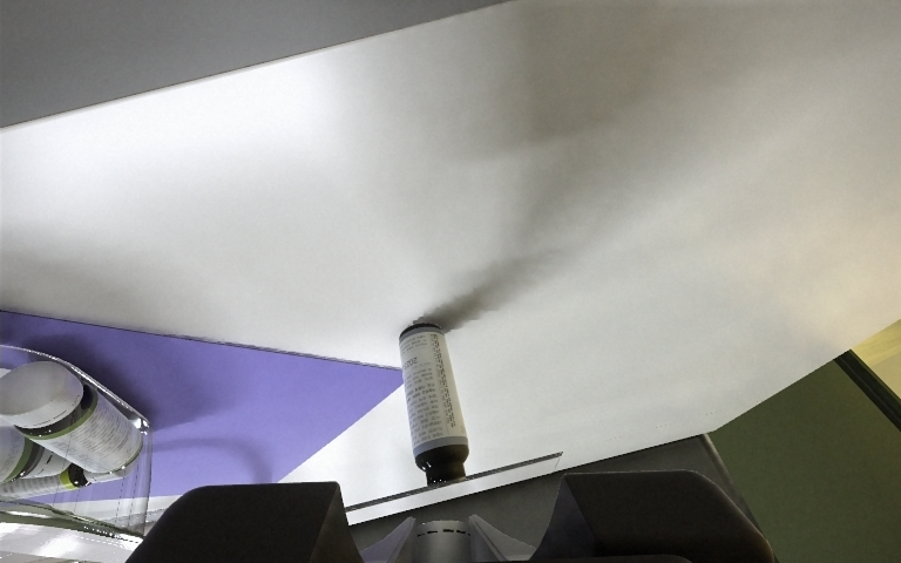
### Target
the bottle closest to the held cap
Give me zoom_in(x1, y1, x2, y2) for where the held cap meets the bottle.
zoom_in(360, 433, 490, 563)
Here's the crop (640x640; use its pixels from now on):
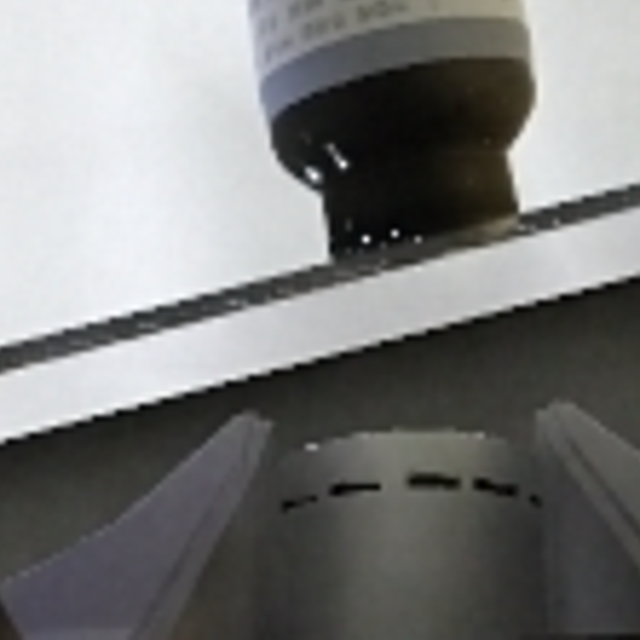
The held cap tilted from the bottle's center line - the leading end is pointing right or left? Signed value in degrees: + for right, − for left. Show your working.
Leading end at (406, 470)
10 mm back along its center line: (408, 629)
If it were straight, that would be at (431, 629)
The difference has a component of 21.9 px left
At about 13.66 px/mm, that's 21.9 / 13.66 = 1.6 mm
Its back end leans asin(1.6 / 10) = 9° that way, so its leading end points right
=> 9
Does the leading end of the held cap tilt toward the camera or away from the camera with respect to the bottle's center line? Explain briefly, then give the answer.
If it were straight, the held cap would be seen about 86° from end-on
It's seen about 76° from end-on
Its back end leans 86 - 76 = 10° toward the camera, so its leading end points away from the camera
=> away
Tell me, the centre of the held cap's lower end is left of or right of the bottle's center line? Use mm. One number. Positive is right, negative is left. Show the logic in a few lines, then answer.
Leading end at (406, 470), bottle at (426, 238)
Gap along the axis ≈ 15.1 mm
Pushed straight on, it lands at (372, 255)
Its miss has a component of 56.7 px left
Scale that way ≈ 12.18 px/mm
Offset = 56.7 / 12.18 = 4.7 mm
=> -4.7
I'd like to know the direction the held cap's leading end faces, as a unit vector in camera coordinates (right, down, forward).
[-0.03, -0.67, 0.74]
